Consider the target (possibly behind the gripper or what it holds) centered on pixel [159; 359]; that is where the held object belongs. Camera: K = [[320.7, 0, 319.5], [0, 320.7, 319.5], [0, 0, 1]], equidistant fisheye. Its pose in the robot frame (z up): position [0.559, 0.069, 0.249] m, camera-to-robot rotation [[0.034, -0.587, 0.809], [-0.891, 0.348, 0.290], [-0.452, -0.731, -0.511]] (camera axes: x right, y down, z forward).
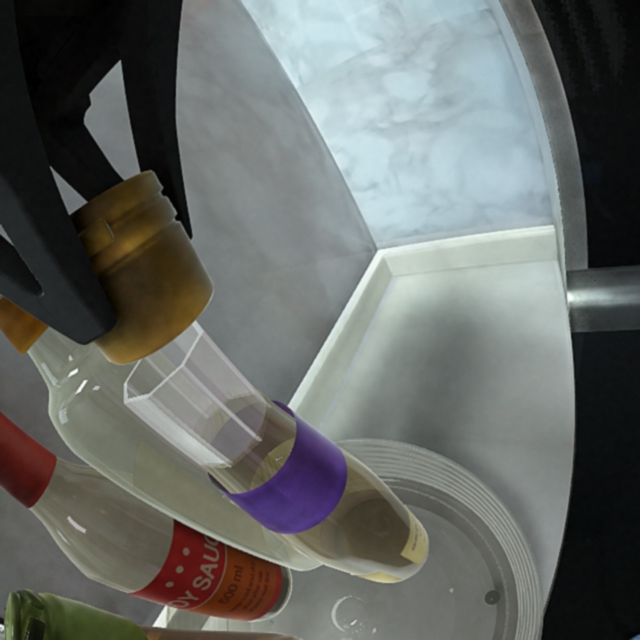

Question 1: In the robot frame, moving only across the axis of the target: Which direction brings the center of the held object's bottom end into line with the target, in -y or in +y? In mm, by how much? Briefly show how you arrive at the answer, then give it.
Move down in the image ≈ 6.7 mm, along [-0.73, 0.68, 0.00]
Move away from the camera ≈ -4.3 mm, along [0.68, 0.73, 0.00]
y: 6.7 × 0.68 + -4.3 × 0.73 = 1.4 mm
=> 1.4 mm +y
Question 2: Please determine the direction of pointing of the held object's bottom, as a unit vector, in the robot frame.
[0.01, 0.14, -0.99]
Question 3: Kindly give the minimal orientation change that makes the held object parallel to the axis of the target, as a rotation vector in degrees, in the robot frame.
[-8, 1, 0]
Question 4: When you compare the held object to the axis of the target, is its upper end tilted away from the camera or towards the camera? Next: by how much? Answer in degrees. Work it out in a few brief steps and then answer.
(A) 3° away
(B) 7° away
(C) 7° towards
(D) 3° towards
Bottom at (158, 318)
30 mm back along its center line: (96, 217)
If it were straight, that would be at (87, 225)
The difference has a component of 2.0 px towards the camera
At about 0.59 px/mm, that's 2.0 / 0.59 = 3.4 mm
Its upper end leans asin(3.4 / 30) = 7° that way, so its bottom points away from the camera
=> C
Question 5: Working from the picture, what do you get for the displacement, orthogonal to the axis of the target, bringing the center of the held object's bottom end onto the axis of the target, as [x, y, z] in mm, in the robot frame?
[-7.9, 1.4, 0.0]
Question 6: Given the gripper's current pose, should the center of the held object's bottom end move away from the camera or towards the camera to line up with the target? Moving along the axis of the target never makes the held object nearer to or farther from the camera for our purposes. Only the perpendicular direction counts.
Towards
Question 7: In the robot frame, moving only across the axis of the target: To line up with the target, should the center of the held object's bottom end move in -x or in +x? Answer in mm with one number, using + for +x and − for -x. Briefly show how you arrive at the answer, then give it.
Move down in the image ≈ 6.7 mm, along [-0.73, 0.68, 0.00]
Move away from the camera ≈ -4.3 mm, along [0.68, 0.73, 0.00]
x: 6.7 × -0.73 + -4.3 × 0.68 = -7.8 mm
=> -7.8
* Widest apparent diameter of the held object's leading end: 130 px
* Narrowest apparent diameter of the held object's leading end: 45 px
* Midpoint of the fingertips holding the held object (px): (142, 285)
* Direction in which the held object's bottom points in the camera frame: [0.32, 0.77, 0.56]
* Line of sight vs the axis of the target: 72°
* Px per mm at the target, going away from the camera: 1.3
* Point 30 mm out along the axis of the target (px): (80, 264)
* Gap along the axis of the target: 6.7 mm
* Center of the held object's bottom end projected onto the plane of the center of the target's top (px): (174, 337)
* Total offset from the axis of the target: 8.0 mm
